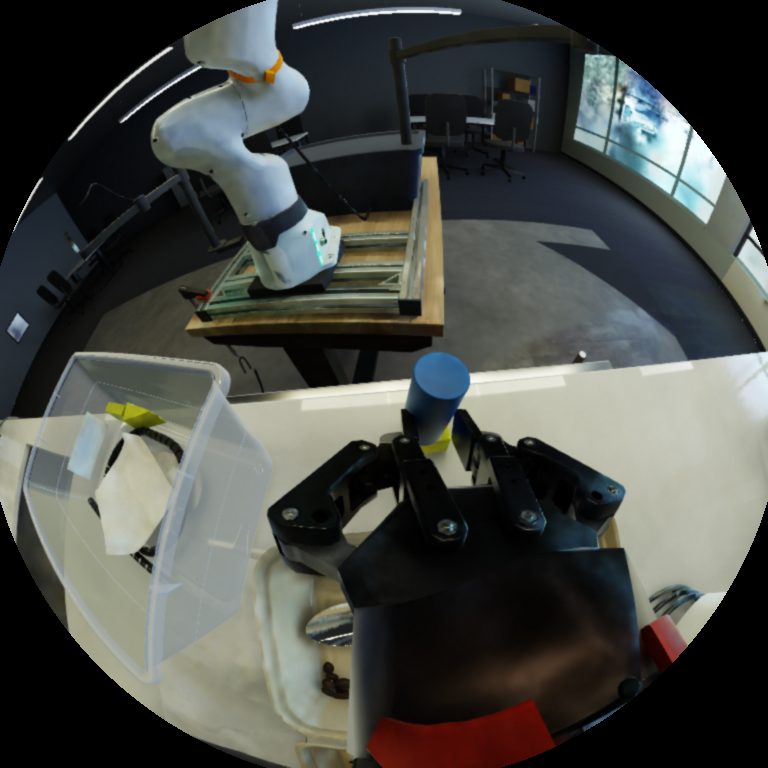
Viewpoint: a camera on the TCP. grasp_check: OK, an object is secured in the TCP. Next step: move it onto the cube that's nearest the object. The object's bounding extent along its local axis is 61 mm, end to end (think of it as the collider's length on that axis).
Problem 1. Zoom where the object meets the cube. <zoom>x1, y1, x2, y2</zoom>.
<zoom>360, 350, 500, 490</zoom>
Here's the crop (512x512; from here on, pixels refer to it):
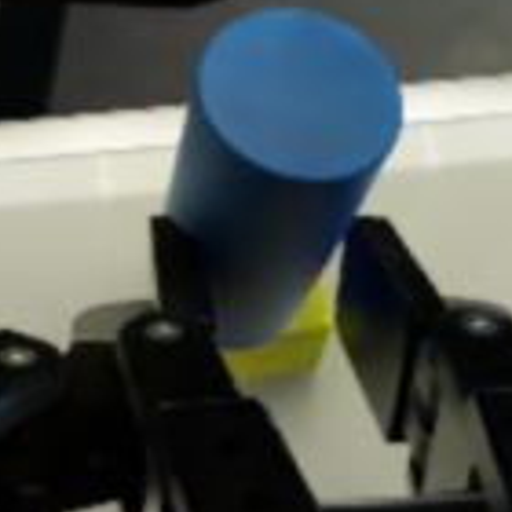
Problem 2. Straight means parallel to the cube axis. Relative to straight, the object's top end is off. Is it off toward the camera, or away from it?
away
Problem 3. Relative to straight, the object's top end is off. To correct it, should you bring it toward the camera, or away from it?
toward
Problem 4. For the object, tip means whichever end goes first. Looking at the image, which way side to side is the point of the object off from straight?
Left
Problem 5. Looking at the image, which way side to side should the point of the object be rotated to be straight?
Right
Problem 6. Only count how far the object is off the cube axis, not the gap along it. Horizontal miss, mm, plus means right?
-4.2 mm
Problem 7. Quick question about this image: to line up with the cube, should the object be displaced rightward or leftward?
It should be displaced rightward.
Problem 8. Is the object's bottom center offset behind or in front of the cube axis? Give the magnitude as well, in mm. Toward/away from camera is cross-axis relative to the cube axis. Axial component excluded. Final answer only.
In front, 3.8 mm
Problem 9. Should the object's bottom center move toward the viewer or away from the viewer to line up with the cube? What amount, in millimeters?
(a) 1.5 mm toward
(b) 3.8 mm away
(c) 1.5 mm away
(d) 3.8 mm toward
b
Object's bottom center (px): (228, 277)
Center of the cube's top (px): (250, 271)
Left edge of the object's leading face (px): (149, 267)
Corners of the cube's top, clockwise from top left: (169, 217), (307, 197), (335, 327), (189, 350)
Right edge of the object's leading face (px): (305, 286)
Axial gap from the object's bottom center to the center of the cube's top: 5.9 mm
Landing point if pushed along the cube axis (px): (228, 288)
